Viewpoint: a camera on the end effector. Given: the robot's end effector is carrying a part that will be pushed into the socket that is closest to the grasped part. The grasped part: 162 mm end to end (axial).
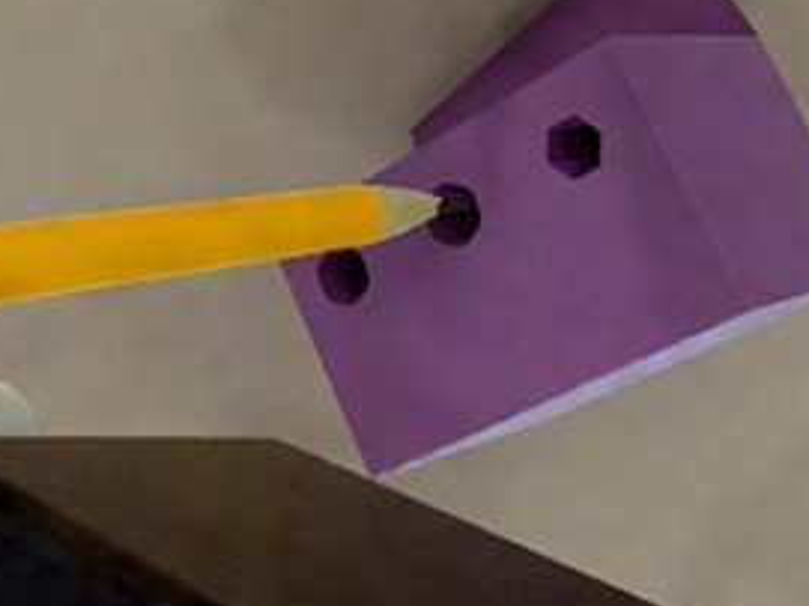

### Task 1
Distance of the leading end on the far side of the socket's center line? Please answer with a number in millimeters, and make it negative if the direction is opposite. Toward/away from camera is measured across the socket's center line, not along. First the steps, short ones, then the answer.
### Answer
Leading end at [471, 199], socket at [452, 214]
Gap along the axis ≈ 2.7 mm
Pushed straight in, it lands at [482, 198]
Its miss has a component of 32.0 px to the near side
Scale that way ≈ 6.43 px/mm
Offset = 32.0 / 6.43 = 5.0 mm
So: -5.0

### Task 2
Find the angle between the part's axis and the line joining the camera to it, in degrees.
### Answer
31

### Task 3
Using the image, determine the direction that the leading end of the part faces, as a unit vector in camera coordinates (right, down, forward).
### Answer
[0.67, -0.02, 0.74]

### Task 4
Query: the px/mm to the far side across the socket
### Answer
6.3

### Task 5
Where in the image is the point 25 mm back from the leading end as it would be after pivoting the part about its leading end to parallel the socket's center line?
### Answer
[365, 214]
